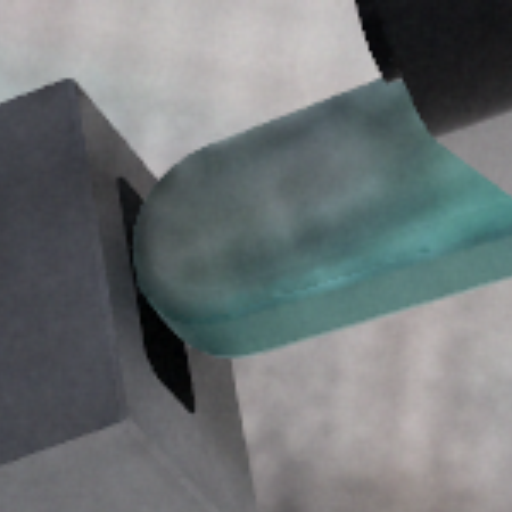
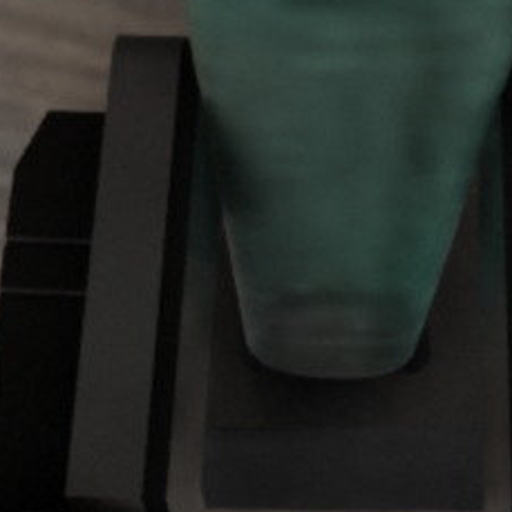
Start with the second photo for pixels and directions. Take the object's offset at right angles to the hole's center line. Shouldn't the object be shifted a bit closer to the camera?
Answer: No
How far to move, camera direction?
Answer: 2 mm away from the camera.
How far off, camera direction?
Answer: 2 mm too close to the camera.
